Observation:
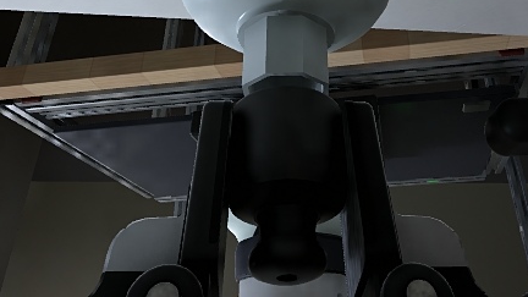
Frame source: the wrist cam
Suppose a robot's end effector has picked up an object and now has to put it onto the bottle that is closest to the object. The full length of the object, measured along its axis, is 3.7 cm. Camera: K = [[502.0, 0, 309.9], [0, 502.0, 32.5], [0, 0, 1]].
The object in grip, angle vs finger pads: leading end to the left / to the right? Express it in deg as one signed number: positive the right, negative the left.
0
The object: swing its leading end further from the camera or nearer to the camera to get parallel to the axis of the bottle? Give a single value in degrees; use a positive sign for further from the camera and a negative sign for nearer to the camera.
-11
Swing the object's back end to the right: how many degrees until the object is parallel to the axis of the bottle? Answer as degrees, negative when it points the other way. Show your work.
Leading end at (286, 117)
30 mm back along its center line: (287, 242)
If it were straight, that would be at (286, 250)
The difference has a component of 1.4 px to the right
At about 4.85 px/mm, that's 1.4 / 4.85 = 0.3 mm
Its back end leans asin(0.3 / 30) = 1° that way, so its leading end points to the left
Final answer: -1
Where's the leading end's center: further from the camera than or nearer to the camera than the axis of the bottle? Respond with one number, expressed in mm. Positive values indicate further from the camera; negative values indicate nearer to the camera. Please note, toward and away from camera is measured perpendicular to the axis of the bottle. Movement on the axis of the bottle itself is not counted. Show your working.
Leading end at (286, 117), bottle at (286, 92)
Gap along the axis ≈ 6.1 mm
Pushed straight on, it lands at (286, 94)
Its miss has a component of 2.1 px further from the camera
Scale that way ≈ 1.76 px/mm
Offset = 2.1 / 1.76 = 1.2 mm
Final answer: +1.2
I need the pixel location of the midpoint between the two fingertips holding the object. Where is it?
(286, 126)
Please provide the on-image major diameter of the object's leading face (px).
114 px
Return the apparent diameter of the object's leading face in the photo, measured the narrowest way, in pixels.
64 px
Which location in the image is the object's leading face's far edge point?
(286, 147)
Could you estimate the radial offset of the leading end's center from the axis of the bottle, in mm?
1.2 mm
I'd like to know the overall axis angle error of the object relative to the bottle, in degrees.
11°
